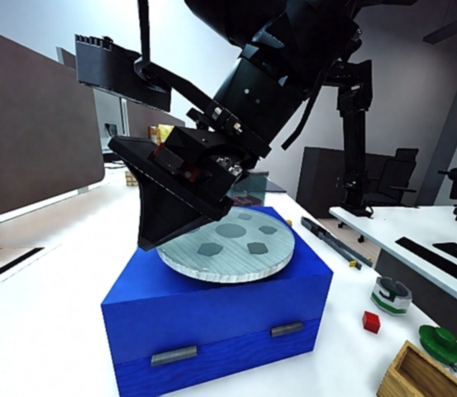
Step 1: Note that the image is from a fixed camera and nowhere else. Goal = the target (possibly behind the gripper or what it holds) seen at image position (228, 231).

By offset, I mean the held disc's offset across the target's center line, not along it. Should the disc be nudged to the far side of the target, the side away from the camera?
Yes
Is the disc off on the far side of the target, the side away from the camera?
No
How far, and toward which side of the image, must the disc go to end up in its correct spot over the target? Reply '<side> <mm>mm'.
left 2.3mm
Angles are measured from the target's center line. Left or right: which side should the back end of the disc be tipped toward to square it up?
Left
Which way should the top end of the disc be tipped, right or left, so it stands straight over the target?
It should be tipped left.
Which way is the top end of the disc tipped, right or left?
It's tipped right.
